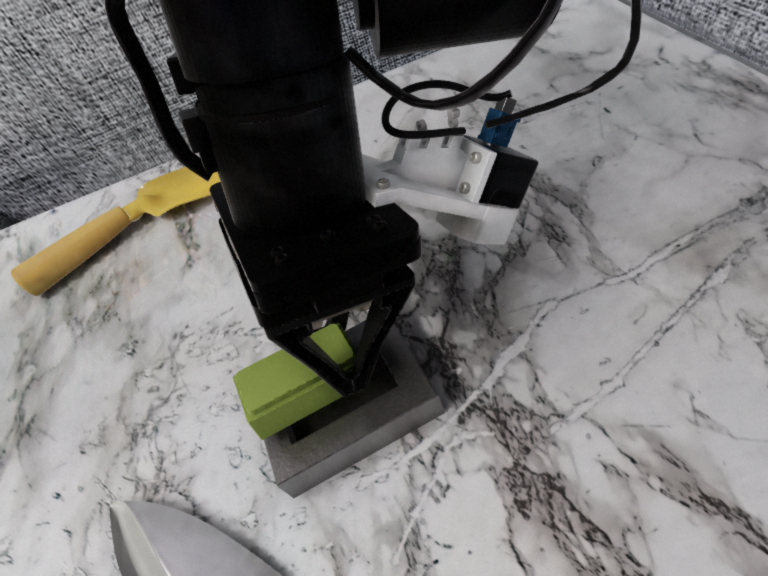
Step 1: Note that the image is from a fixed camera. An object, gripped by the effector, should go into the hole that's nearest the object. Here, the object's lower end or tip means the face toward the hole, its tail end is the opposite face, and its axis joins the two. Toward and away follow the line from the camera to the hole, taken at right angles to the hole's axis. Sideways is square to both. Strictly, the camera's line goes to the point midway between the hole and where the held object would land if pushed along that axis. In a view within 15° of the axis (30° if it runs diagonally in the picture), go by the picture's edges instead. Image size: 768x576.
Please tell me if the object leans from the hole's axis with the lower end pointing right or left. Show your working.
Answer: Lower end at (307, 388)
20 mm back along its center line: (295, 368)
If it were straight, that would be at (293, 370)
The difference has a component of 3.8 px right
At about 2.0 px/mm, that's 3.8 / 2.0 = 1.9 mm
Its tail end leans asin(1.9 / 20) = 5° that way, so its lower end points left
Final answer: Left
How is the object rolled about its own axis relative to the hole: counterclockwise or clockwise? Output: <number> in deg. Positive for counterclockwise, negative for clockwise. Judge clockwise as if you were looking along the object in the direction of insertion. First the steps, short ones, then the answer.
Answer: Across its lower end, its midline runs from (253, 417) to (358, 361)
Matched to the hole, that would run from (252, 414) to (359, 363)
So it's rolled about 3° counterclockwise
Final answer: 3
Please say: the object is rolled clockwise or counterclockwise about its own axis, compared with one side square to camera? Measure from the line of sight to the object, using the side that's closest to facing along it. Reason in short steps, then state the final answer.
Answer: Across its lower end, its midline runs from (253, 417) to (358, 361)
Square to the camera, that would run from (254, 419) to (357, 358)
So it's rolled about 4° clockwise
Final answer: Clockwise
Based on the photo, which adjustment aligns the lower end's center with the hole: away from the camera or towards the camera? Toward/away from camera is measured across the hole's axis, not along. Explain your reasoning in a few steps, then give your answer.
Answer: Lower end at (307, 388), hole at (335, 390)
Gap along the axis ≈ 5.9 mm
Pushed straight in, it lands at (311, 393)
Its miss has a component of 12.9 px away from the camera
Scale that way ≈ 1.5 px/mm
Offset = 12.9 / 1.5 = 8.6 mm
Final answer: Towards
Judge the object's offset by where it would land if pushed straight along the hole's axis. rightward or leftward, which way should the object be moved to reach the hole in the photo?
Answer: rightward
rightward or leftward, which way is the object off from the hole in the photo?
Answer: leftward
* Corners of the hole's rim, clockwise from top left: (274, 395), (374, 341), (398, 385), (291, 445)
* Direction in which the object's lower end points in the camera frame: [0.19, 0.68, 0.71]
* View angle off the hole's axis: 34°
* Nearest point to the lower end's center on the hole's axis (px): (331, 385)
